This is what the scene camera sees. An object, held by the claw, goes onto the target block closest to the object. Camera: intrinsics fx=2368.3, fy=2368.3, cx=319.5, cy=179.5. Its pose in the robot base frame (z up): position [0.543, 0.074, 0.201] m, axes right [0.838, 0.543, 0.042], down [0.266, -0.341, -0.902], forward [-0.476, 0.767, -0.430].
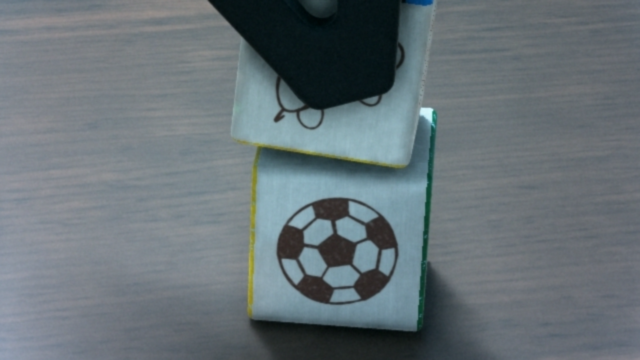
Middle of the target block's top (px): (347, 134)
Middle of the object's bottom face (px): (328, 122)
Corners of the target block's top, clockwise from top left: (268, 94), (438, 105), (433, 177), (251, 164)
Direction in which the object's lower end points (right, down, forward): [-0.12, 0.90, 0.43]
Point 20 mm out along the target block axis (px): (353, 27)
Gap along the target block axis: 3 mm
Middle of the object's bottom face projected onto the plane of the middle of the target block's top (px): (327, 136)
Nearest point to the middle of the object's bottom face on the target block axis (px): (348, 119)
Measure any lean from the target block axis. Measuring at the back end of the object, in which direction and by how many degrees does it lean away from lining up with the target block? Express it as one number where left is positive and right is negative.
-4.3°
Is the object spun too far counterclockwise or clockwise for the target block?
Clockwise
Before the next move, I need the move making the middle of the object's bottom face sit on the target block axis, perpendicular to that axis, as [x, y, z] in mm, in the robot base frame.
[2.1, 3.2, 0.0]
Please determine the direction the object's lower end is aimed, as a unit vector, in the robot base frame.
[-0.06, -0.04, -1.00]
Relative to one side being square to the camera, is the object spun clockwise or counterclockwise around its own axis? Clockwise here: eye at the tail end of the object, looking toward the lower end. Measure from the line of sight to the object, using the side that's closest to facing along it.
Clockwise
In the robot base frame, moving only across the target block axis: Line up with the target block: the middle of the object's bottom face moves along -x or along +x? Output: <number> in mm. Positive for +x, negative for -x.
2
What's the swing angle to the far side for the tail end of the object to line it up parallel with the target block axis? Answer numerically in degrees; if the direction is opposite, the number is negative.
-0.2
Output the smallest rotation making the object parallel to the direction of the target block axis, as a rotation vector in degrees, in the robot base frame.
[2, -4, 0]
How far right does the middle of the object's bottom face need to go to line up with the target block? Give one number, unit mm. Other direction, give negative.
3
